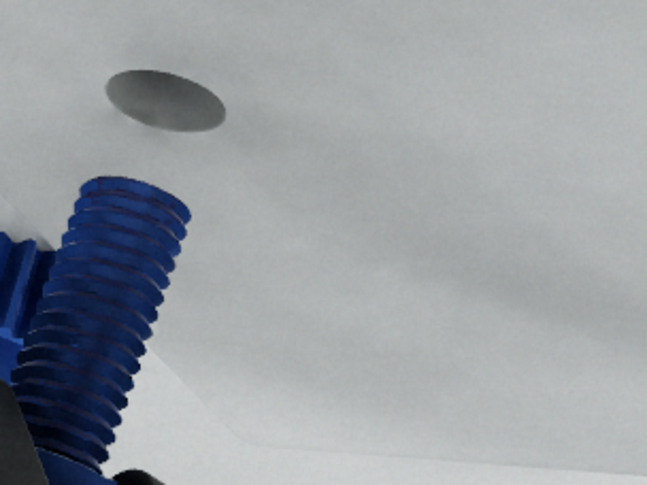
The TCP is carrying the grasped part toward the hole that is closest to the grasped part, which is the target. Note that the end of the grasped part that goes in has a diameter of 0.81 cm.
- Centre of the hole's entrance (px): (165, 103)
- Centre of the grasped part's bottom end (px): (136, 202)
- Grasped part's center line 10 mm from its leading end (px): (90, 330)
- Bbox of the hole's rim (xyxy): [106, 72, 224, 132]
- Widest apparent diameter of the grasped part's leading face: 115 px
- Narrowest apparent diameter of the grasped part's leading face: 43 px
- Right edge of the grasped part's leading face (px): (192, 220)
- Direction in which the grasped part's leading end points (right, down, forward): [0.27, -0.85, 0.45]
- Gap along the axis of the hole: 9.6 mm
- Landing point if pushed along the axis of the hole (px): (168, 85)
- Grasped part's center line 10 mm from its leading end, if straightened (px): (101, 332)

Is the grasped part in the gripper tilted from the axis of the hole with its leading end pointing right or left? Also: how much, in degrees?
4° right

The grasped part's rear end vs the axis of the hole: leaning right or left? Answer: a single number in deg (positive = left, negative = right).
4

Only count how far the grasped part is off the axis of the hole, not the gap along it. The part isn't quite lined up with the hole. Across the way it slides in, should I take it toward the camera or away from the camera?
away

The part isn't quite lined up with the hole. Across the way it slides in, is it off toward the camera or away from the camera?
toward
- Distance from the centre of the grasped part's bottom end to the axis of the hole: 2.9 mm
